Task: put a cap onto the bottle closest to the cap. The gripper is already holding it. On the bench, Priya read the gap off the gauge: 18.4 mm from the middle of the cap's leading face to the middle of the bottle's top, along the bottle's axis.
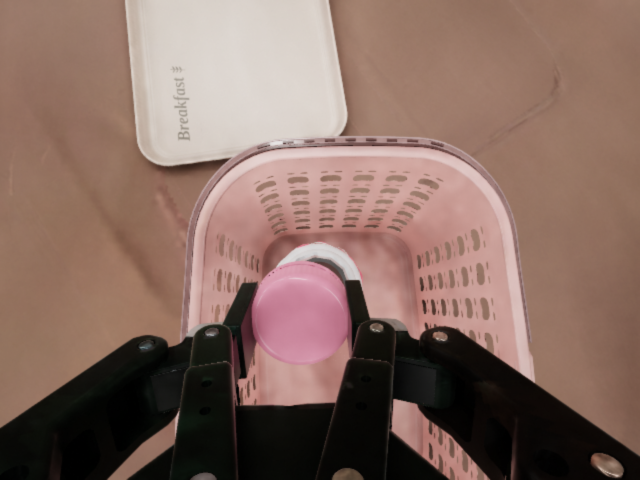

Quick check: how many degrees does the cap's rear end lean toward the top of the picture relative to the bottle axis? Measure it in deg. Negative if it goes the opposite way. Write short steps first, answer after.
Leading end at [301, 305]
10 mm back along its center line: [300, 315]
If it were straight, that would be at [300, 306]
The difference has a component of 10.0 px toward the bottom of the picture
At about 2.51 px/mm, that's 10.0 / 2.51 = 4.0 mm
Its rear end leans asin(4.0 / 10) = 24° that way, so its leading end points toward the top of the picture
Answer: -24

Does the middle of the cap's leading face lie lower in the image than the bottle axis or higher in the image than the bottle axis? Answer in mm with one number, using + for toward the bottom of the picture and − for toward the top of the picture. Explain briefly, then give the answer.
Leading end at [301, 305], bottle at [317, 287]
Gap along the axis ≈ 18.4 mm
Pushed straight on, it lands at [303, 303]
Its miss has a component of 16.2 px toward the bottom of the picture
Scale that way ≈ 2.1 px/mm
Offset = 16.2 / 2.1 = 7.7 mm
Answer: 7.7
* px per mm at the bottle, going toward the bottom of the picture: 2.1
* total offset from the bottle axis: 10.3 mm
